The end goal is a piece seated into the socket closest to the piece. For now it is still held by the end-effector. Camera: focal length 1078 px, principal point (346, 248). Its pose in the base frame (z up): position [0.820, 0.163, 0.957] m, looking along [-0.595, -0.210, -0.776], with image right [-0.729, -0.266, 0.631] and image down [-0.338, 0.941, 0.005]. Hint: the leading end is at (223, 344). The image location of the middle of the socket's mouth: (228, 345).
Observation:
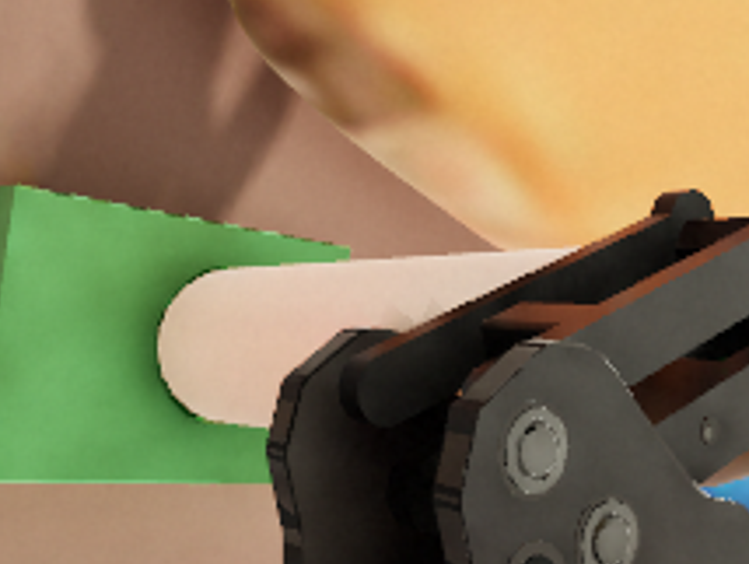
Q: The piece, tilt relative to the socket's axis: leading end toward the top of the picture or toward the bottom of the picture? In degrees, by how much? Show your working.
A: Leading end at (223, 344)
30 mm back along its center line: (304, 348)
If it were straight, that would be at (304, 356)
The difference has a component of 8.0 px toward the top of the picture
At about 5.03 px/mm, that's 8.0 / 5.03 = 1.6 mm
Its back end leans asin(1.6 / 30) = 3° that way, so its leading end points toward the bottom of the picture
Answer: down, 3°

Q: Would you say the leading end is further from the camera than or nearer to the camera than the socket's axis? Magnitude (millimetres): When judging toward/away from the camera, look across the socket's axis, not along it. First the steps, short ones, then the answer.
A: Leading end at (223, 344), socket at (228, 345)
Gap along the axis ≈ 2.5 mm
Pushed straight in, it lands at (217, 344)
Its miss has a component of 11.4 px nearer to the camera
Scale that way ≈ 3.76 px/mm
Offset = 11.4 / 3.76 = 3.0 mm
Answer: nearer, 3.0 mm

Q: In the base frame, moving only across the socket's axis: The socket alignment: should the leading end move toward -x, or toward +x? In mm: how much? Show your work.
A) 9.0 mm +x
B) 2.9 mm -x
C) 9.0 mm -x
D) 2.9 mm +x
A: Move toward the bottom of the picture ≈ -0.1 mm, along [-0.17, 0.98, 0.00]
Move further from the camera ≈ 3.0 mm, along [-0.98, -0.17, 0.00]
x: -0.1 × -0.17 + 3.0 × -0.98 = -2.9 mm
Answer: B

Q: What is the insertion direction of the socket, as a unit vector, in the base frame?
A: [0.00, 0.00, -1.00]

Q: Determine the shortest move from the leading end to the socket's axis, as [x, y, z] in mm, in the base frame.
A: [-3.0, -0.6, 0.0]
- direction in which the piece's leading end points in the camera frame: [-0.63, 0.05, 0.77]
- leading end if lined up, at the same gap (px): (234, 345)
